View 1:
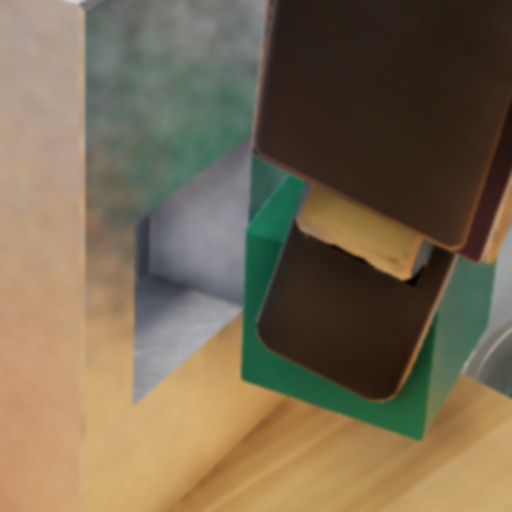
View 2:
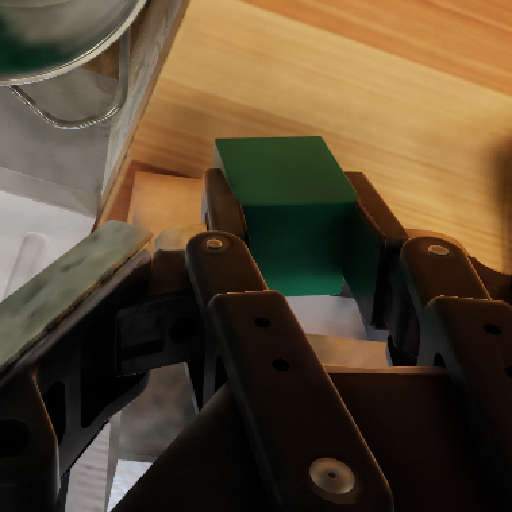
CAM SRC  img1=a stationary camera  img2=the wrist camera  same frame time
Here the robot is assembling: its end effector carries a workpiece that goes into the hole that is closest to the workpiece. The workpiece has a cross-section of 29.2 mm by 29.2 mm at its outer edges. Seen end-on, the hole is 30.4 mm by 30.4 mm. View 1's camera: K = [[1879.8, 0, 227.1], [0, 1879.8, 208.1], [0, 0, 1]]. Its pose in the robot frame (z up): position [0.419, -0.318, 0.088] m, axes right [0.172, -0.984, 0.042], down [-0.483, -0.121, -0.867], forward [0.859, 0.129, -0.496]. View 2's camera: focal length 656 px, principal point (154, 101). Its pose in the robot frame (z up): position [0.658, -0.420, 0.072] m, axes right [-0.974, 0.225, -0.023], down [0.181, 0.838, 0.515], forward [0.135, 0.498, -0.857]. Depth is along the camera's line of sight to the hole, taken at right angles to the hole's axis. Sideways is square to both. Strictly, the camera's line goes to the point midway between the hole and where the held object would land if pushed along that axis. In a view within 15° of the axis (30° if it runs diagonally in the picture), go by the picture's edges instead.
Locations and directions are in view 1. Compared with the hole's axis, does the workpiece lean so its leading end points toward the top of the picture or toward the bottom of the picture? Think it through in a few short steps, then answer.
Leading end at (282, 250)
20 mm back along its center line: (406, 290)
If it were straight, that would be at (401, 292)
The difference has a component of 3.9 px toward the top of the picture
At about 6.84 px/mm, that's 3.9 / 6.84 = 0.6 mm
Its tail end leans asin(0.6 / 20) = 2° that way, so its leading end points toward the bottom of the picture
Final answer: Down

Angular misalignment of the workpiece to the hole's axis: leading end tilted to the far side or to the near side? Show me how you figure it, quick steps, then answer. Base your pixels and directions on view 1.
If it were straight, the workpiece would be seen about 66° from end-on
It's seen about 73° from end-on
Its tail end leans 73 - 66 = 7° to the far side, so its leading end points to the near side
Final answer: Near side

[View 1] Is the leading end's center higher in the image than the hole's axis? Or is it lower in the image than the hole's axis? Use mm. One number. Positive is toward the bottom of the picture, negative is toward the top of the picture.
-6.7

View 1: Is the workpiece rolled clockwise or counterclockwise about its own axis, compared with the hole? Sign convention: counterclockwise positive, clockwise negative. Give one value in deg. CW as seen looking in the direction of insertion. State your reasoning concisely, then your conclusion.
Across its leading end, its midline runs from (279, 324) to (286, 172)
Matched to the hole, that would run from (274, 330) to (291, 167)
So it's rolled about 7° counterclockwise
Final answer: 7

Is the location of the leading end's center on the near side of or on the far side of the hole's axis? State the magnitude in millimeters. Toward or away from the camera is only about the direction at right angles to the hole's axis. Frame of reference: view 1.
17.6 mm to the far side

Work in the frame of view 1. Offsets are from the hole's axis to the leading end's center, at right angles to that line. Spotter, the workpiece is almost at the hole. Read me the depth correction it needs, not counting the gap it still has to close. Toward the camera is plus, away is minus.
+17.6 mm
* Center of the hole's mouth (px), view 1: (193, 267)
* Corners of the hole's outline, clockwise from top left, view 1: (135, 220), (252, 133), (244, 308), (132, 406)
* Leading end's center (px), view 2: (268, 257)
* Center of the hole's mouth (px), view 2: (334, 290)
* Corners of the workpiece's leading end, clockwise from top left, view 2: (205, 224), (304, 220), (341, 295), (226, 301)
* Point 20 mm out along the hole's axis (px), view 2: (357, 235)
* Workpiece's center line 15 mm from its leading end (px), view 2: (276, 213)
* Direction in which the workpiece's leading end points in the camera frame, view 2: [-0.04, 0.88, 0.48]
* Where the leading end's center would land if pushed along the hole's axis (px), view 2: (264, 269)
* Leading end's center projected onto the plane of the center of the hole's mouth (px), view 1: (257, 242)
